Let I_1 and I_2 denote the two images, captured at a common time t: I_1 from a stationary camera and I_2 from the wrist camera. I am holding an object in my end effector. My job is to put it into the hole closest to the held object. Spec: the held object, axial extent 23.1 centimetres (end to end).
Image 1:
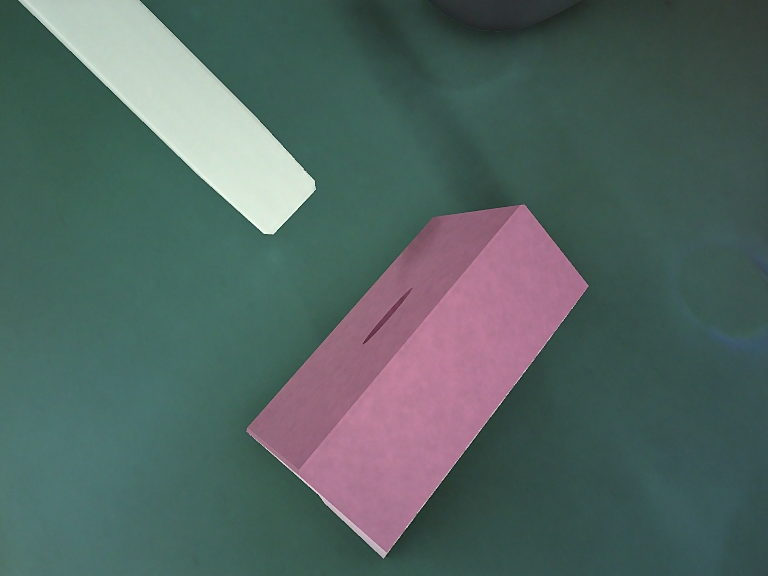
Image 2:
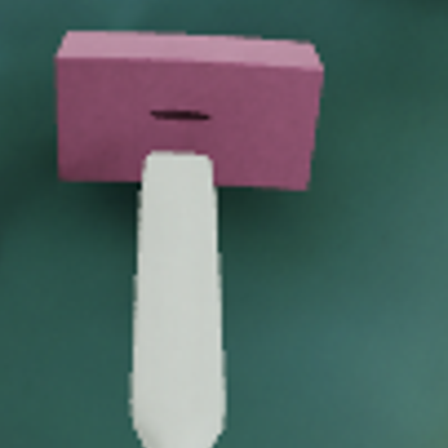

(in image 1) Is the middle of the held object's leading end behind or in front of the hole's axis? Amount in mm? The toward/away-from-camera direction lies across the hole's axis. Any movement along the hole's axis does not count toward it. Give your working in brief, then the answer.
Image 1: leading end at [294, 211], hole at [388, 315]
Image 2: leading end at [178, 155], hole at [179, 115]
Let g be the gap along the axis, d the offset away from image 1's camera, and s the offset to the right in image 1
s ≈ 0.8 mm
In image 1 it looks 30.5 mm out along the axis: 0.93 g + 0.36 d = 30.5
In image 2 it looks 10.6 mm out along the axis: 0.36 g + 0.89 d - 0.29 s = 10.6
Solving: g = 33.3 mm, d = -1.3 mm
Answer: 1.3 mm in front
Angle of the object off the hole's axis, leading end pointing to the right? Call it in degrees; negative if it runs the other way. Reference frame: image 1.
2
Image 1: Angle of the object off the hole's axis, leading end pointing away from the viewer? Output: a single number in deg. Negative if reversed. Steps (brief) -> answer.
If it were straight, the object would be seen about 81° from end-on
It's seen about 86° from end-on
Its rear end leans 86 - 81 = 5° away from the viewer, so its leading end points toward the viewer
Answer: -5
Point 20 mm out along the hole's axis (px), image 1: [331, 255]
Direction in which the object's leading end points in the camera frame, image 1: [0.69, 0.68, 0.24]
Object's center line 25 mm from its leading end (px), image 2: [178, 205]
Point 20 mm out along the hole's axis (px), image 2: [179, 141]
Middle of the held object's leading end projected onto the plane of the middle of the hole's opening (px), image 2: [178, 110]
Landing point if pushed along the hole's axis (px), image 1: [391, 314]
